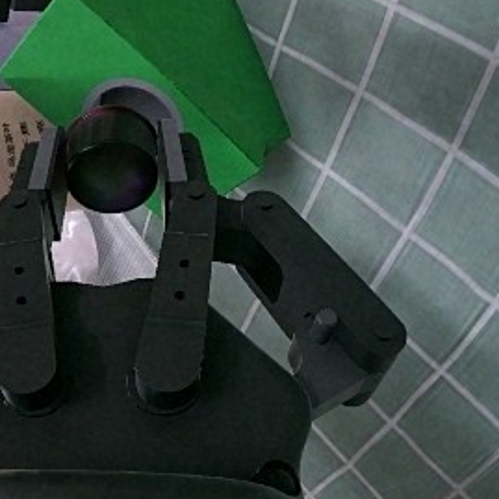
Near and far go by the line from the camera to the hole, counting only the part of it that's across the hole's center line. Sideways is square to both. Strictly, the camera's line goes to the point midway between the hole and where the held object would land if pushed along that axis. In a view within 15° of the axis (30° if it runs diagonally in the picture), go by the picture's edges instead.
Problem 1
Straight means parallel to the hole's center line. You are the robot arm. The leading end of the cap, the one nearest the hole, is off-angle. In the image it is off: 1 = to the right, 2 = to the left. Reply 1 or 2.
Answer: 2

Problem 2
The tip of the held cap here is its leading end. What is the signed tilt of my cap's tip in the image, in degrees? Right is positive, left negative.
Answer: -17°

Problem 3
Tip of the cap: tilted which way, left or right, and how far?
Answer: 17° to the left

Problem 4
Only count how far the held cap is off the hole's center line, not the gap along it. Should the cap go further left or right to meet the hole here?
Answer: right

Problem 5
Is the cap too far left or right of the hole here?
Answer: left

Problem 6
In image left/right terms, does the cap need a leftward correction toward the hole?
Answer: No

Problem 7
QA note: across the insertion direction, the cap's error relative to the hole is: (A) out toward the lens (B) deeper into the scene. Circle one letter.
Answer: A

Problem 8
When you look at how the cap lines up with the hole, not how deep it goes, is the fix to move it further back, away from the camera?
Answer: Yes
